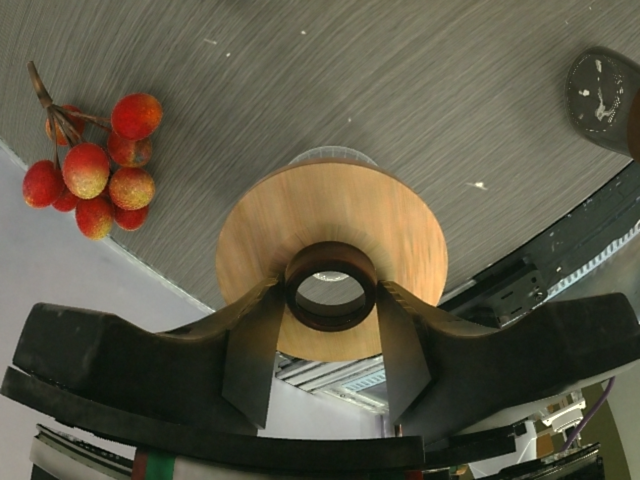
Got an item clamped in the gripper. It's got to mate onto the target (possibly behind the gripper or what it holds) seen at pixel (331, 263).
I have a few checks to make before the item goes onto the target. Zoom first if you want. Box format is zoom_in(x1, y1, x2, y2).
zoom_in(100, 20, 490, 410)
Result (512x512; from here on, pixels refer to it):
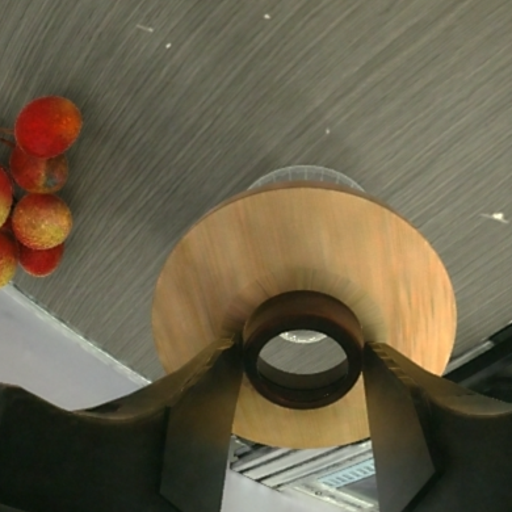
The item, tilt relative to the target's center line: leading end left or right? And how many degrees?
0°
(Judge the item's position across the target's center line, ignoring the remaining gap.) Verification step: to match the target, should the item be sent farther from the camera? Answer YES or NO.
YES
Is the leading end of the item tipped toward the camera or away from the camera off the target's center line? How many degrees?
away, 12°
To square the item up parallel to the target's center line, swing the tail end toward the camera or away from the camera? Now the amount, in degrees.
away, 12°
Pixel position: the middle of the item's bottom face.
[303, 328]
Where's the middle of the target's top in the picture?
[303, 320]
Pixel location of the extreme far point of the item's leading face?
[300, 431]
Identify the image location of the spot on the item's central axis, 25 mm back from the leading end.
[302, 365]
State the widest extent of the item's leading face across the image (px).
287 px
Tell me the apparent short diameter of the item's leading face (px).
249 px
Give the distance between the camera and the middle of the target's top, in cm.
19.5 cm
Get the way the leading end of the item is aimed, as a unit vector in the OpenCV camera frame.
[0.05, -0.44, 0.90]
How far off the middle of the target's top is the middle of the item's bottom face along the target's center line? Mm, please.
25.3 mm
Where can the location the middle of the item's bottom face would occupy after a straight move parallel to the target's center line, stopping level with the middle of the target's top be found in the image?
[304, 289]
